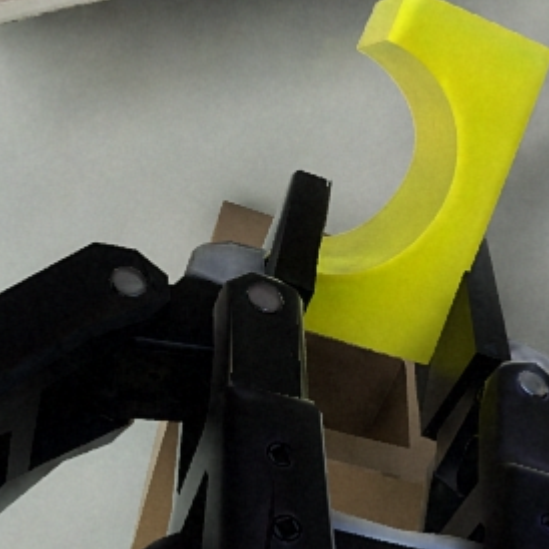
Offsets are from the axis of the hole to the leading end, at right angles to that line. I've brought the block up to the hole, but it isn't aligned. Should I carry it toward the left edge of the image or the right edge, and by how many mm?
The right edge, 5.0 mm
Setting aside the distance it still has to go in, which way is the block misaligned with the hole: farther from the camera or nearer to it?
Nearer
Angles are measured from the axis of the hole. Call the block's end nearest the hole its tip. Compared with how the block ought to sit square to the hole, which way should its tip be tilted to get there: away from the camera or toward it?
Away from the camera
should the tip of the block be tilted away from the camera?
yes
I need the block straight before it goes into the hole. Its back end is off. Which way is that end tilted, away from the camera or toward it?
Away from the camera.
